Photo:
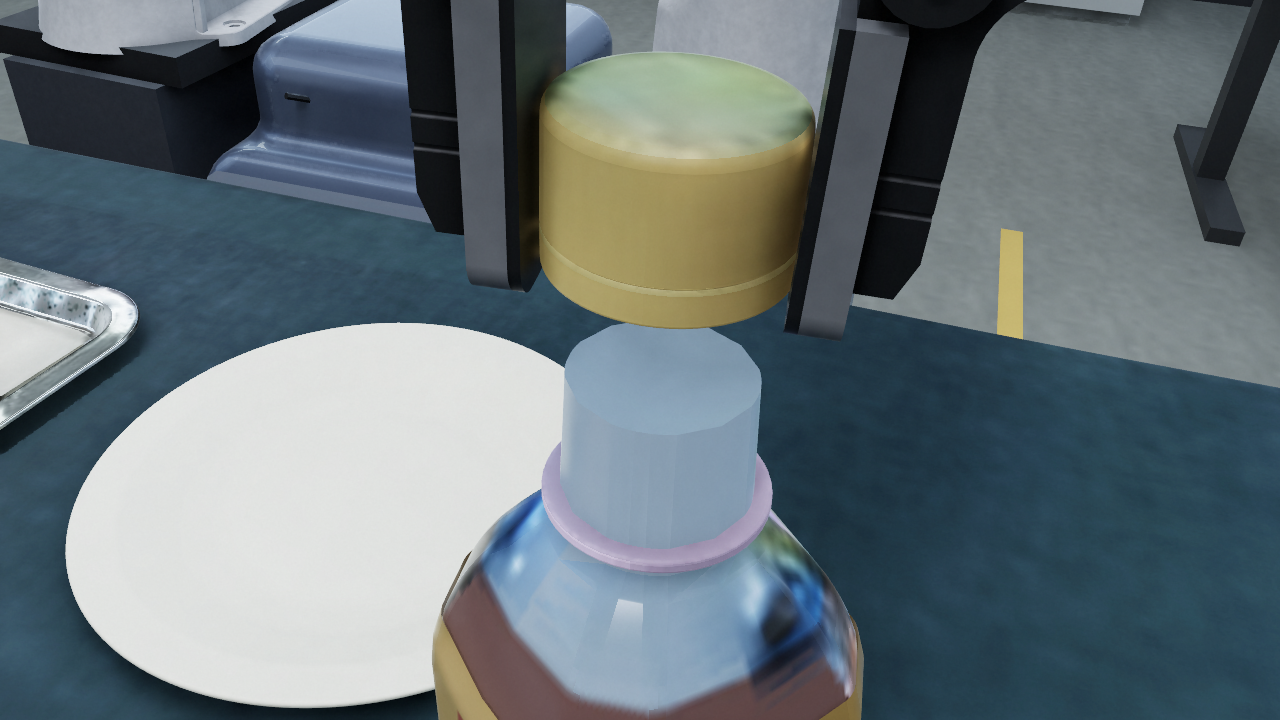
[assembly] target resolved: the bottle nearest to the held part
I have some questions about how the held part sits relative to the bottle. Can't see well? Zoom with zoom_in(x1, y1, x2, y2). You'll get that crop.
zoom_in(360, 0, 970, 610)
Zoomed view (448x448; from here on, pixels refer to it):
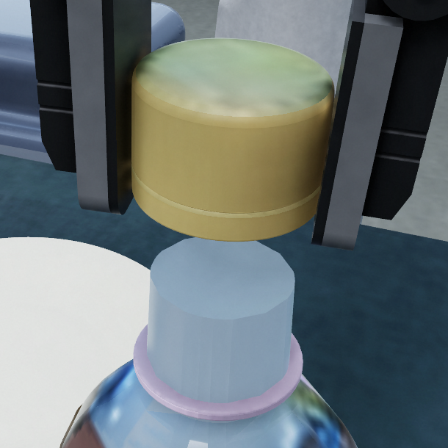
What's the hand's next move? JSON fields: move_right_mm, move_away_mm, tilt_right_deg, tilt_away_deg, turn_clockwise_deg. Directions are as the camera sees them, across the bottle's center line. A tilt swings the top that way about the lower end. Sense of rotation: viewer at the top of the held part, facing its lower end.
{"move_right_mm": 0.3, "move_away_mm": 2.1, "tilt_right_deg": 0, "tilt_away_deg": 1, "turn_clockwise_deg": 0}
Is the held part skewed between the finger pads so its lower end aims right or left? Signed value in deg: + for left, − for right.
-1
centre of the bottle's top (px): [222, 273]
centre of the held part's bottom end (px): [226, 189]
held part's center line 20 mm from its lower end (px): [234, 78]
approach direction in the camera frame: [-0.04, 0.82, 0.57]
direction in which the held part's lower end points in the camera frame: [-0.05, 0.81, 0.59]
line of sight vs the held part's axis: 60°
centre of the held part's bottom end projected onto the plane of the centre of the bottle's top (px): [220, 280]
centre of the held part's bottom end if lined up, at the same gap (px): [228, 183]
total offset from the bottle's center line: 2.1 mm
